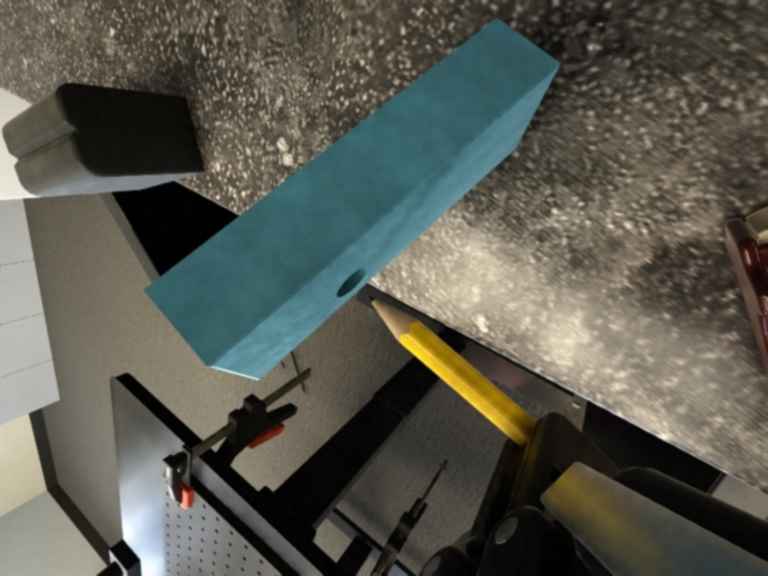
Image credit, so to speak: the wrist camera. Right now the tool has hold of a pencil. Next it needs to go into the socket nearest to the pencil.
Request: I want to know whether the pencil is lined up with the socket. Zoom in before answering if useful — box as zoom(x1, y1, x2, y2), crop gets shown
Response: zoom(290, 240, 470, 420)
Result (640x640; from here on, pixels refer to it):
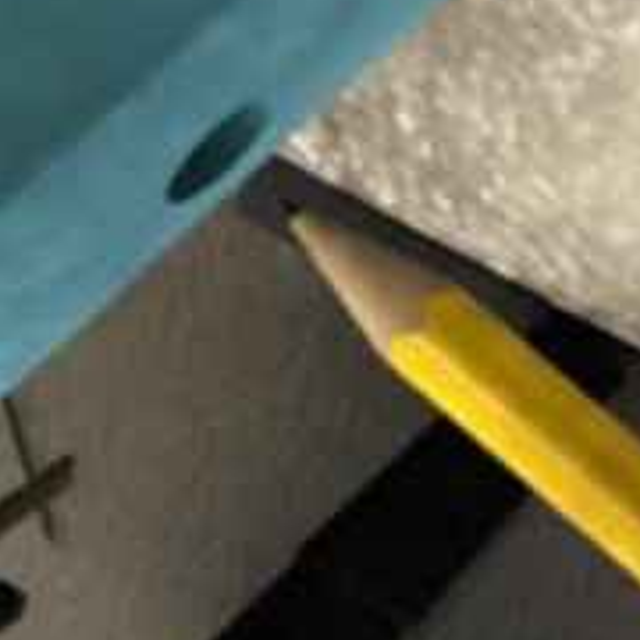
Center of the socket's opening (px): (222, 149)
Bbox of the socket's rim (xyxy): [165, 94, 277, 203]
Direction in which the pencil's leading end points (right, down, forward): [-0.76, -0.65, 0.08]
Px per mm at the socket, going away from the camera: 3.7
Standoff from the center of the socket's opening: 4.7 mm
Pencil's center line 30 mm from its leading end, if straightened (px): (567, 489)
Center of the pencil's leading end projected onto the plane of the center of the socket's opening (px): (232, 153)
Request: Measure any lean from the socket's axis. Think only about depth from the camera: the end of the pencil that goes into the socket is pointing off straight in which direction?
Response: Toward the camera
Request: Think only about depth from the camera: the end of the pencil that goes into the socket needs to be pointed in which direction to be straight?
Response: Away from the camera
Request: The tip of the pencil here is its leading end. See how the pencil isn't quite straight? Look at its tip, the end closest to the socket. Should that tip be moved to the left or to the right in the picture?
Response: Right
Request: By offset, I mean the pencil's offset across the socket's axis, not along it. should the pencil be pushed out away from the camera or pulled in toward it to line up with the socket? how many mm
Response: pulled in toward the camera, 2.8 mm
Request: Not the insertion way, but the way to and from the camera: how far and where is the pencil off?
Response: 2.8 mm too far from the camera
